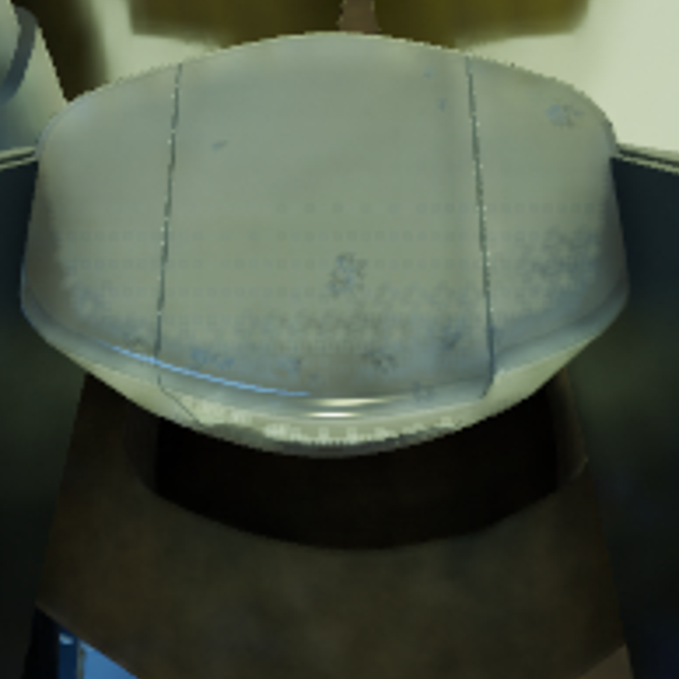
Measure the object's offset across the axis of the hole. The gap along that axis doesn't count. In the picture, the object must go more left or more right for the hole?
More right
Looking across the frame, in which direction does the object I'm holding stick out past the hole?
To the left.
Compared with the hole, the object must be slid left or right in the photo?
Right
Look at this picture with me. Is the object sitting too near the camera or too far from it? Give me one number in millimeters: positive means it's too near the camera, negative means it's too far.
-8.0 mm
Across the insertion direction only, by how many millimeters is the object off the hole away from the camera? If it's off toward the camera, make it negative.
+8.0 mm
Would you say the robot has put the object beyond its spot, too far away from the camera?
Yes
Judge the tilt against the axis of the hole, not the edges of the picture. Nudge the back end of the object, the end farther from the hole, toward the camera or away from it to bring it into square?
Away from it
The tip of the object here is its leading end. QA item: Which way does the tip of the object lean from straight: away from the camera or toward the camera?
The tip leans 13° away from the camera.
